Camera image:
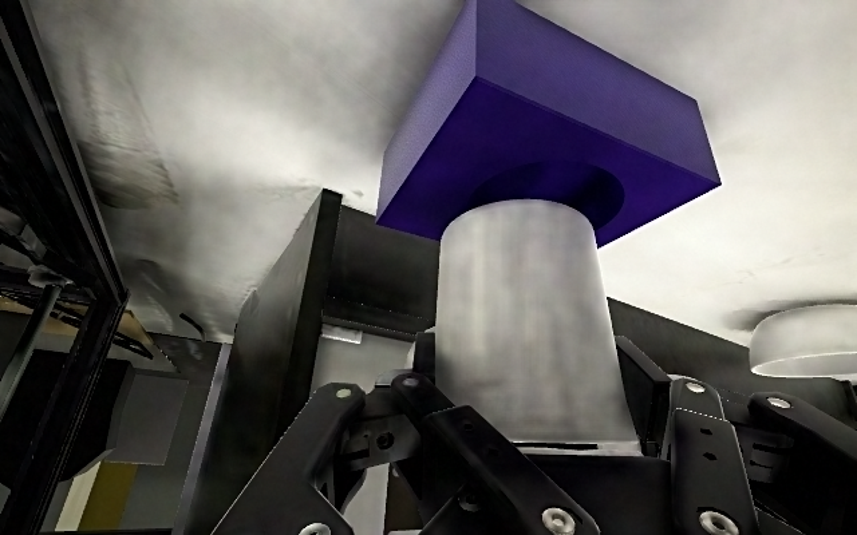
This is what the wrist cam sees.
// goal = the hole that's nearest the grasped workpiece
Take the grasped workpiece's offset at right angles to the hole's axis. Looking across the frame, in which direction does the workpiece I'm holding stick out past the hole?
To the left.
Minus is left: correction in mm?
12.2 mm
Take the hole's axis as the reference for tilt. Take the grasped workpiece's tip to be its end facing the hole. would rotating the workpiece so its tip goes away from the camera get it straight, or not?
yes
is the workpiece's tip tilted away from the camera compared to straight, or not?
no
